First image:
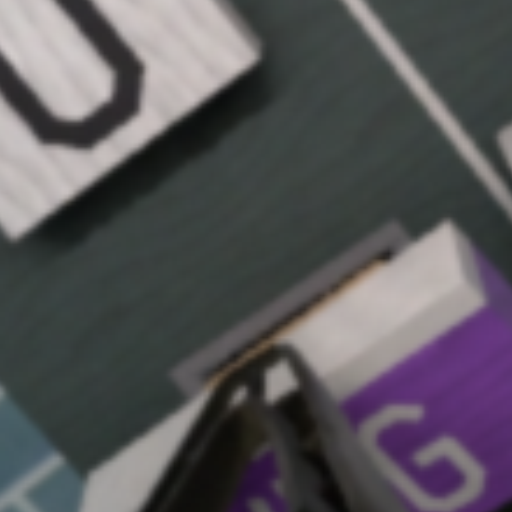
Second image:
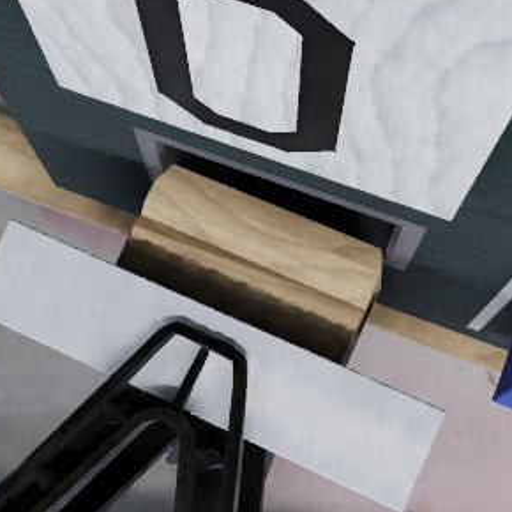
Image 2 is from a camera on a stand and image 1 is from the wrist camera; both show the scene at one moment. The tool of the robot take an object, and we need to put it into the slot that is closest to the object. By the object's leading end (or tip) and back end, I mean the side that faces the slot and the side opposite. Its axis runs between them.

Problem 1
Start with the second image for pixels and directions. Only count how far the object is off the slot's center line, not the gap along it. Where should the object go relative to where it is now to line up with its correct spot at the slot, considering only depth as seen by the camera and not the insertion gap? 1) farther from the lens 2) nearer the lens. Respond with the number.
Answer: 1
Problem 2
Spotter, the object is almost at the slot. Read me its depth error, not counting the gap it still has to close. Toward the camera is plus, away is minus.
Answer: +3 mm
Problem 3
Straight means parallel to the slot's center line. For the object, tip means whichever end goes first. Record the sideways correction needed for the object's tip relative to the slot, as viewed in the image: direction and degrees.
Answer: Left, 3°
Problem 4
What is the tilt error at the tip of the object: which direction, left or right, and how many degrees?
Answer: Right, 3°
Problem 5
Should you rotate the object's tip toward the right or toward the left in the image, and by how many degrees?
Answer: Toward the left, 3°
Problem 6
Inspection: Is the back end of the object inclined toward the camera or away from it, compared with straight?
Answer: The back end is inclined 7° away from the camera.
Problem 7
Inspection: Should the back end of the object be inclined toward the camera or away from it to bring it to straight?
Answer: The back end should be inclined 7° toward the camera.
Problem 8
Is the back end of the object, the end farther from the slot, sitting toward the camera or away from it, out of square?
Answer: Away from it
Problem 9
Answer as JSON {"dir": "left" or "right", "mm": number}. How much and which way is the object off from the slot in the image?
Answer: {"dir": "right", "mm": 1}
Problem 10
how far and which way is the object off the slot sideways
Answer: 1 mm right
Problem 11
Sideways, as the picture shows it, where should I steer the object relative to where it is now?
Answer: Further left
